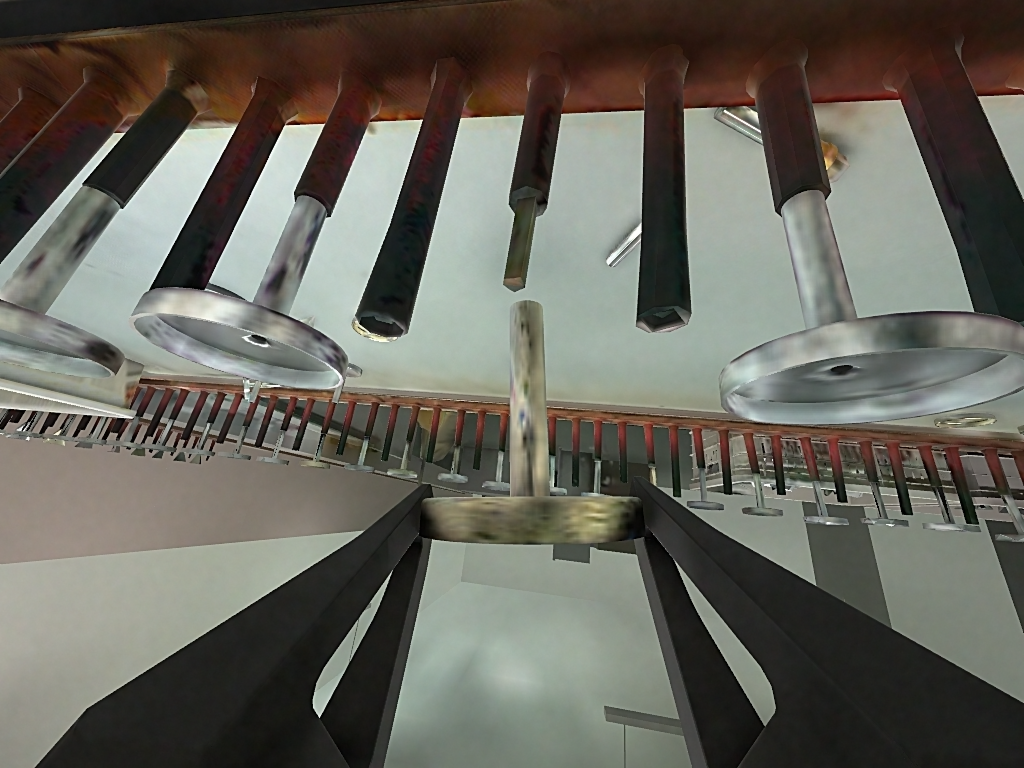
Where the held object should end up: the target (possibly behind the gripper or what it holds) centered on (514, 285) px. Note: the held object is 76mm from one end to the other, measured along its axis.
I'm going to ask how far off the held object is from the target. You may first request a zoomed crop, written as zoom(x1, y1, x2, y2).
zoom(460, 270, 580, 390)
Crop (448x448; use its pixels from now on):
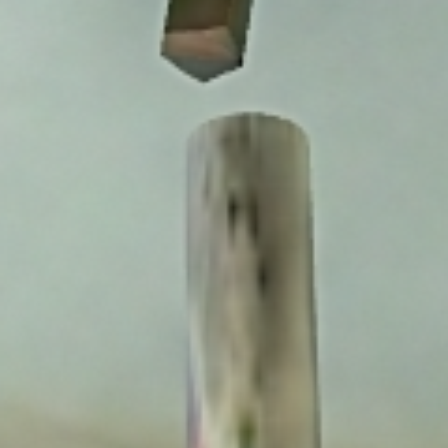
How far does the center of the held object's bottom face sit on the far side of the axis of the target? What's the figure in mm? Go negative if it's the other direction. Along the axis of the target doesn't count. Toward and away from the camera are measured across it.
4
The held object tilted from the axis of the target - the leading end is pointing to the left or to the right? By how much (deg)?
left, 6.4°
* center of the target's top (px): [202, 57]
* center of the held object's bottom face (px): [247, 147]
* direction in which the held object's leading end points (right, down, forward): [0.00, -0.95, 0.33]
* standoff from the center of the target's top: 7 mm
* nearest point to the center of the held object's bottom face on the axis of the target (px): [195, 116]
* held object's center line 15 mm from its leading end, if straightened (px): [232, 282]
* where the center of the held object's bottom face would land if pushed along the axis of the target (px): [253, 90]
